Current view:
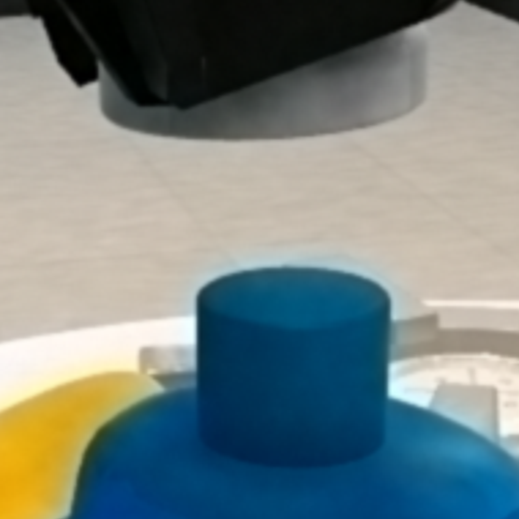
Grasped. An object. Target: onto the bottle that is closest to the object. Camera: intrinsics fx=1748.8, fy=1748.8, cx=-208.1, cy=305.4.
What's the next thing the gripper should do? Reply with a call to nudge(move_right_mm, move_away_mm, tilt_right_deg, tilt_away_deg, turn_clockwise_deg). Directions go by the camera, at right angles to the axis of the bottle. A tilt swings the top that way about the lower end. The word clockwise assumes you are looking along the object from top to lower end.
nudge(2.5, 1.1, 1, 0, 0)

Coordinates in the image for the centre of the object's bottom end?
(260, 104)

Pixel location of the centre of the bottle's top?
(292, 293)

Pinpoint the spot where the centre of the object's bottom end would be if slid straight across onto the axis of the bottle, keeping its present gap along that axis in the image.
(292, 100)

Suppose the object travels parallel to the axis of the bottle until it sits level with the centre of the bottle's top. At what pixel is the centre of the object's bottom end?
(260, 297)
